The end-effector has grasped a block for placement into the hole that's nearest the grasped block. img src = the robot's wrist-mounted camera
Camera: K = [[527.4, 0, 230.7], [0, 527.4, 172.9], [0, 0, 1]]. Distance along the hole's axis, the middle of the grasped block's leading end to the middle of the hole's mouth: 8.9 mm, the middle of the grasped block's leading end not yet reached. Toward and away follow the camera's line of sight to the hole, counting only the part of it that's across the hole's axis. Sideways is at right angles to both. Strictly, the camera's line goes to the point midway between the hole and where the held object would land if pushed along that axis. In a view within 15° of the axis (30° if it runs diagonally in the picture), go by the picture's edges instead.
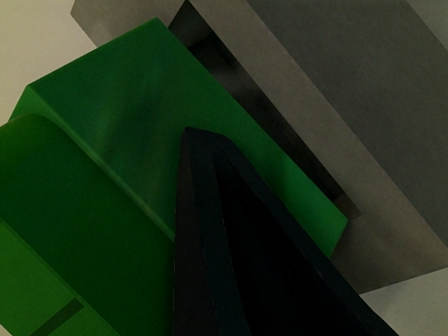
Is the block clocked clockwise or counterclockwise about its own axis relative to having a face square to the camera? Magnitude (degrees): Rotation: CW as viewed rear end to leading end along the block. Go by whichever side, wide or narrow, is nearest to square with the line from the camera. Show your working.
Across its leading end, its midline runs from (125, 59) to (304, 246)
Square to the camera, that would run from (123, 63) to (308, 243)
So it's rolled about 3° clockwise
Answer: clockwise, 3°
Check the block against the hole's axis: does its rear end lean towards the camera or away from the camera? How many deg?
towards, 10°
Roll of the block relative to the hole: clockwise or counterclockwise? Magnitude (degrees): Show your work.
Across its leading end, its midline runs from (125, 59) to (304, 246)
Matched to the hole, that would run from (125, 59) to (305, 246)
So it's rolled about 0°
Answer: 0°
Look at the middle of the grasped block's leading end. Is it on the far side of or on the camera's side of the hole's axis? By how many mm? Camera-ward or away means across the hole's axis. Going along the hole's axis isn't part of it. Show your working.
Leading end at (216, 154), hole at (240, 137)
Gap along the axis ≈ 8.9 mm
Pushed straight in, it lands at (239, 137)
Its miss has a component of 0.7 px away from the camera
Scale that way ≈ 2.63 px/mm
Offset = 0.7 / 2.63 = 0.3 mm
Answer: far side, 0.3 mm
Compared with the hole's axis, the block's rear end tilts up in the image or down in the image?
down
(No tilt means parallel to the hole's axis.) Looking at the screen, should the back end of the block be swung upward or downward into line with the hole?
upward
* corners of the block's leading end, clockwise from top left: (156, 15), (350, 220), (266, 268), (99, 96)
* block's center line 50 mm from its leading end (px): (78, 297)
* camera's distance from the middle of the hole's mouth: 13.2 cm
